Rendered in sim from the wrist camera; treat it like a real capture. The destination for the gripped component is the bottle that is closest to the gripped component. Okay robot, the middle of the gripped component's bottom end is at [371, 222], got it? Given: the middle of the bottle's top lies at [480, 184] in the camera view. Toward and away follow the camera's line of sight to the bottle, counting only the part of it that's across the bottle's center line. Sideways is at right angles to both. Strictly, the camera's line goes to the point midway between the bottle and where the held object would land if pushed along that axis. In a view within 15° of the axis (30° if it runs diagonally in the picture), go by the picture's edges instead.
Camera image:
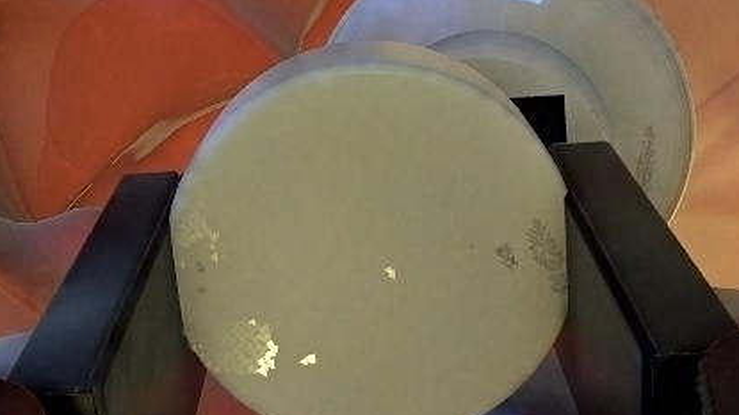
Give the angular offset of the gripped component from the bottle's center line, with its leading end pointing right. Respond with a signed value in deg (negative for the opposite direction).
-11
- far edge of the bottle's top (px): [433, 294]
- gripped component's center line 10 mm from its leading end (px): [371, 260]
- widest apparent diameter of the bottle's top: 263 px
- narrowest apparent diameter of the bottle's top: 242 px
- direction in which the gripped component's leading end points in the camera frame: [0.00, -0.23, 0.97]
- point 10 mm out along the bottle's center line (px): [472, 213]
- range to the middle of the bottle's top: 10.9 cm
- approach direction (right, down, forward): [0.21, -0.22, 0.95]
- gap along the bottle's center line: 15 mm
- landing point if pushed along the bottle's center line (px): [395, 179]
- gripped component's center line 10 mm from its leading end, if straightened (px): [350, 259]
